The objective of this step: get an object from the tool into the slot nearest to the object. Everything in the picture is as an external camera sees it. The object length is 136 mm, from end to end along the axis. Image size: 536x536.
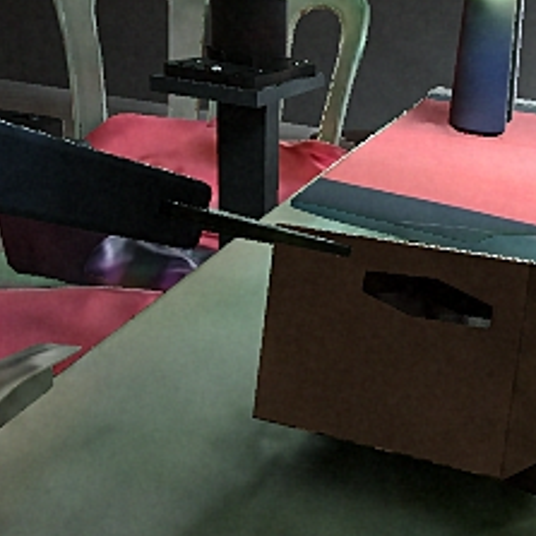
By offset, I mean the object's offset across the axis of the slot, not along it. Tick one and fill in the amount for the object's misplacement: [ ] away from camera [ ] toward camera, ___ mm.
Away from camera, 1 mm

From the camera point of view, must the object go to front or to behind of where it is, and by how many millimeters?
To front, 1 mm

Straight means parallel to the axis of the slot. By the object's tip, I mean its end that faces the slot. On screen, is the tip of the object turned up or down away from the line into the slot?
down

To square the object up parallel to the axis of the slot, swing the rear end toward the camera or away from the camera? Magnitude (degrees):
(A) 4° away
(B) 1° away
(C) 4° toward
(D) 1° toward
C

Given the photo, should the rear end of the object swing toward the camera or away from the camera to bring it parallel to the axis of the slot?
toward
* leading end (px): (312,245)
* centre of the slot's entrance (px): (425,297)

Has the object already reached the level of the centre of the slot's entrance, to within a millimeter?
no
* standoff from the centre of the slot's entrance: 0.030 m
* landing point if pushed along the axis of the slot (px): (421,258)
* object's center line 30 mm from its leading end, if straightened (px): (134,225)
